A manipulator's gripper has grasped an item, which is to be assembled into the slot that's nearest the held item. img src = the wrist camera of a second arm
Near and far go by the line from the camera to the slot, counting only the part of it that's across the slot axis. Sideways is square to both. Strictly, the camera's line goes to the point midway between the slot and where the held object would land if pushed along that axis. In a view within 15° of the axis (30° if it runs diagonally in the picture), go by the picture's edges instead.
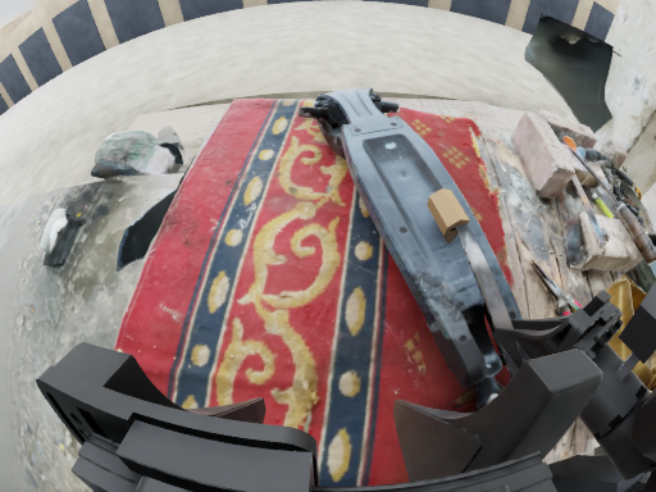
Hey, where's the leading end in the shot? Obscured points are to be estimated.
(460, 225)
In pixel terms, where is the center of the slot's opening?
(456, 228)
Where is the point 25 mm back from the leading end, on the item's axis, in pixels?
(469, 244)
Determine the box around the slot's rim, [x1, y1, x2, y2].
[448, 224, 464, 232]
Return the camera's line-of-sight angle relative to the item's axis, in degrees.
72
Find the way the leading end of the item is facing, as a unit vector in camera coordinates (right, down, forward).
[-0.26, -0.87, 0.41]
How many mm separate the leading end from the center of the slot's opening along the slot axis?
0.6 mm
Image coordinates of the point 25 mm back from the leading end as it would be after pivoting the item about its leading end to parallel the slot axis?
(470, 243)
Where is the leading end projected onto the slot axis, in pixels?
(457, 228)
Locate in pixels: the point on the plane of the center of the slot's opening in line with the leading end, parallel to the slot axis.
(460, 225)
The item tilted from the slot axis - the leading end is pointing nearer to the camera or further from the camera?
Nearer
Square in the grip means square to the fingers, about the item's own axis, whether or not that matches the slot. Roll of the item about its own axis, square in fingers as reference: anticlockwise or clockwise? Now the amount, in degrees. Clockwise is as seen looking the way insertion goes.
Hard to tell from this view: somewhere between 1° clockwise and 37° anticlockwise. I'd look again from closer, or from another side.
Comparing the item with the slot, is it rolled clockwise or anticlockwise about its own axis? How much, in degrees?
Hard to tell from this view: probably between 11° clockwise and 27° anticlockwise. A closer look or another angle would help.
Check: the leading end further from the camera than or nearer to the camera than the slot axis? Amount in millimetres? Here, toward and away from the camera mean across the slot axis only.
Can't tell exactly from this view: somewhere between 15.0 mm nearer and 2.0 mm further. A closer look or another angle would help.
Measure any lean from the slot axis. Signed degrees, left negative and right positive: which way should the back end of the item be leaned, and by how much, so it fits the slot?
+3°
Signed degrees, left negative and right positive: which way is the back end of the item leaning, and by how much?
-3°
